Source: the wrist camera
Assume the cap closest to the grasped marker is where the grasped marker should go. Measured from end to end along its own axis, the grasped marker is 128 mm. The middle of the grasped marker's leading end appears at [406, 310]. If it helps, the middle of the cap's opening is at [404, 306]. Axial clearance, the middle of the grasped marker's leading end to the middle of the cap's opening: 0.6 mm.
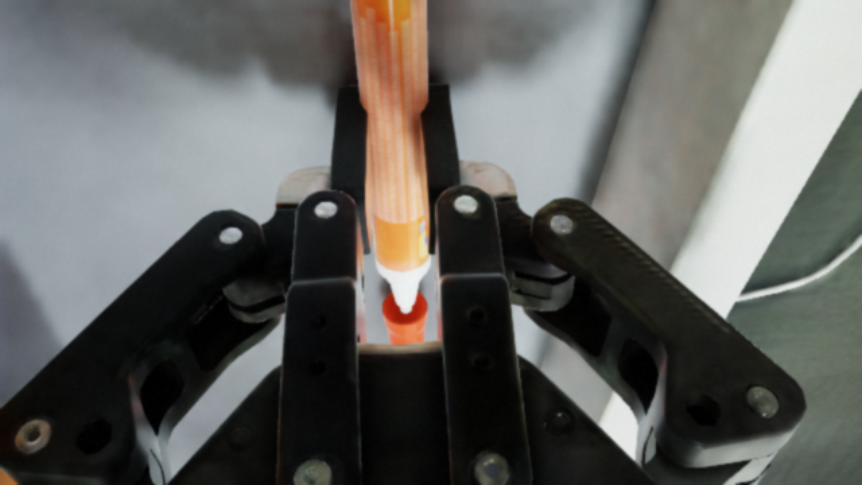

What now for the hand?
It's lined up and straight, so guide it straight in.

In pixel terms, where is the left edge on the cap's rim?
[384, 308]

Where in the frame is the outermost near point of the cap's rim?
[405, 323]

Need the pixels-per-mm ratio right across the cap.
3.2

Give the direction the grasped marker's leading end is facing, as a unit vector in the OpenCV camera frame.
[0.01, 0.66, 0.75]

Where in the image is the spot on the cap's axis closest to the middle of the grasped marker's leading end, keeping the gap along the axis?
[404, 305]

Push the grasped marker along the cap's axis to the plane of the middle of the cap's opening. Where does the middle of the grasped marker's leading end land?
[406, 311]

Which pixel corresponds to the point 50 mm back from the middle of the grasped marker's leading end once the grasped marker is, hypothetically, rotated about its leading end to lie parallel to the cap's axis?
[398, 196]
